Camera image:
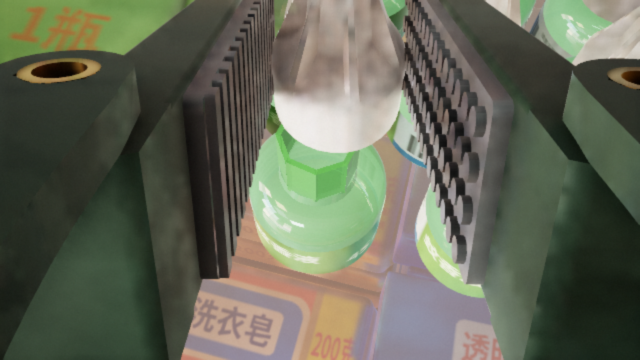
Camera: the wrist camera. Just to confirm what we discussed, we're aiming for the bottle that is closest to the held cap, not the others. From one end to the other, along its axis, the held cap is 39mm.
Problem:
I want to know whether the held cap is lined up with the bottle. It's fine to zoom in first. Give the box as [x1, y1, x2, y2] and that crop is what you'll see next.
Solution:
[130, 0, 490, 360]
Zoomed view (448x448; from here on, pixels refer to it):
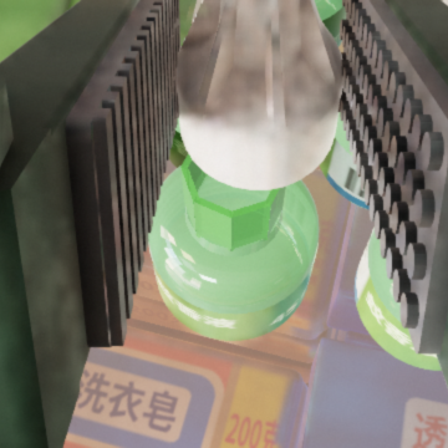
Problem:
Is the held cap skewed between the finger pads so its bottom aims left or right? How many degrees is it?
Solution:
Right, 0.2°
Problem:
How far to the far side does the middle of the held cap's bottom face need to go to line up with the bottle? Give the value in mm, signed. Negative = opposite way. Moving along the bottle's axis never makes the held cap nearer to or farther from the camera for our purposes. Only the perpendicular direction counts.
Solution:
2.8
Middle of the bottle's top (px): (234, 169)
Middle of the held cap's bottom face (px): (257, 121)
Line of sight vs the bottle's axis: 29.7°
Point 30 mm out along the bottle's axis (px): (236, 79)
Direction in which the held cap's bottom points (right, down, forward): [0.01, 0.41, 0.91]
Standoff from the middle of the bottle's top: 22.2 mm
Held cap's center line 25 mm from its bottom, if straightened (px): (264, 24)
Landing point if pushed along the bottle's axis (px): (253, 183)
